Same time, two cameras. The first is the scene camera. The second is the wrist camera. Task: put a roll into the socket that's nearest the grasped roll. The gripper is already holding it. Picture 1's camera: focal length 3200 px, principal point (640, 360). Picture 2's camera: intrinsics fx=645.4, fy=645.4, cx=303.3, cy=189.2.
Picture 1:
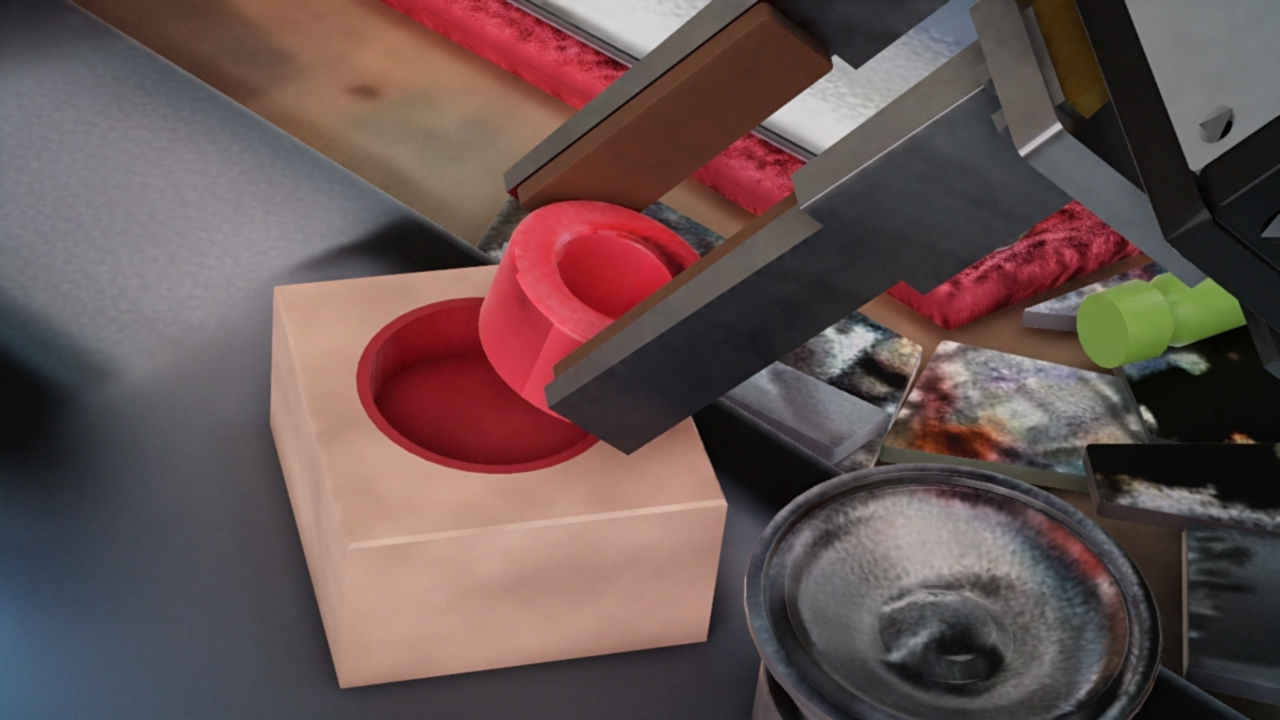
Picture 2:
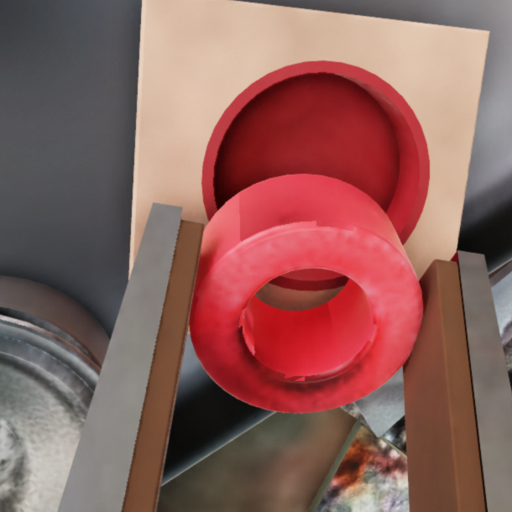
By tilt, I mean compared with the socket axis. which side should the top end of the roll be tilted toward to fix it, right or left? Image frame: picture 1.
left
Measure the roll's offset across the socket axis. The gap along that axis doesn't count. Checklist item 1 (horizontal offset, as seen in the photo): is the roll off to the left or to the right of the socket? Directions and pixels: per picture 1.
Right
